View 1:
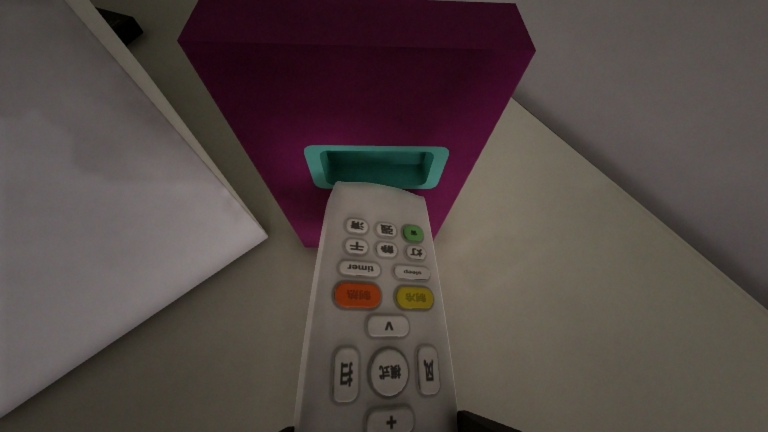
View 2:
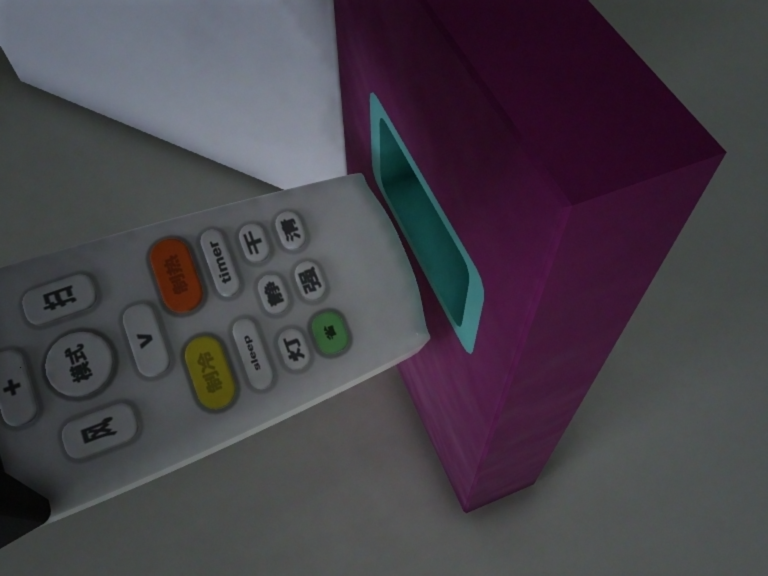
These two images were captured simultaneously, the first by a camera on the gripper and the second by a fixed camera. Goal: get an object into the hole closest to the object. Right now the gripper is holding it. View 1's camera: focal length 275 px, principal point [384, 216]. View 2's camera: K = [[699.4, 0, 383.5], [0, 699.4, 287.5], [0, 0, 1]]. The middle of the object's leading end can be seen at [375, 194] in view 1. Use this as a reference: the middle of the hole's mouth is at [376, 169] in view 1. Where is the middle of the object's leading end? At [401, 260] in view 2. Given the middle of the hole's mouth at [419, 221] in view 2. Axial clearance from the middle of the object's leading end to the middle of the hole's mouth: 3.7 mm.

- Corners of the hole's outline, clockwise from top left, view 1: [318, 150], [435, 151], [425, 185], [327, 185]
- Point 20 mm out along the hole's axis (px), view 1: [377, 214]
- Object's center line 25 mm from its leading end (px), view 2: [290, 300]
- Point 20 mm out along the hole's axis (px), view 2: [325, 252]
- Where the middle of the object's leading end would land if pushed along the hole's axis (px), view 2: [417, 255]
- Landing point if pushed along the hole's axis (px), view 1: [375, 186]
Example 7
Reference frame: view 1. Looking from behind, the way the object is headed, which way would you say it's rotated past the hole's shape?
Clockwise.
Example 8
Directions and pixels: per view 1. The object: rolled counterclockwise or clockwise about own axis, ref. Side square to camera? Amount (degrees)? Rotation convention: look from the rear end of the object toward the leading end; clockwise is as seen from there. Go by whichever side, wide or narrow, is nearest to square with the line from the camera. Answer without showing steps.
20° clockwise
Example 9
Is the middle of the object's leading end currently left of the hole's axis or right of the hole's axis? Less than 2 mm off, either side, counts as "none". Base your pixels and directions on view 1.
none
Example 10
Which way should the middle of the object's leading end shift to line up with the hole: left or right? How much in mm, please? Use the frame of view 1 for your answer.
0.5 mm right
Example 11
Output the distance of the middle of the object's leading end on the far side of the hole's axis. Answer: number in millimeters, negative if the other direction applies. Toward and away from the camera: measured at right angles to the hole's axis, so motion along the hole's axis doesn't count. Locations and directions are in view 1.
12.2
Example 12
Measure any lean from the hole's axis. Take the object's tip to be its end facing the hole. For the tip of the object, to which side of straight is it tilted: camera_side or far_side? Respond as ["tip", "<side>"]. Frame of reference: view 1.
["tip", "camera_side"]
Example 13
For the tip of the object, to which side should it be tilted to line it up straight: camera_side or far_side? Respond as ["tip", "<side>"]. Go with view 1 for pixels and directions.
["tip", "far_side"]
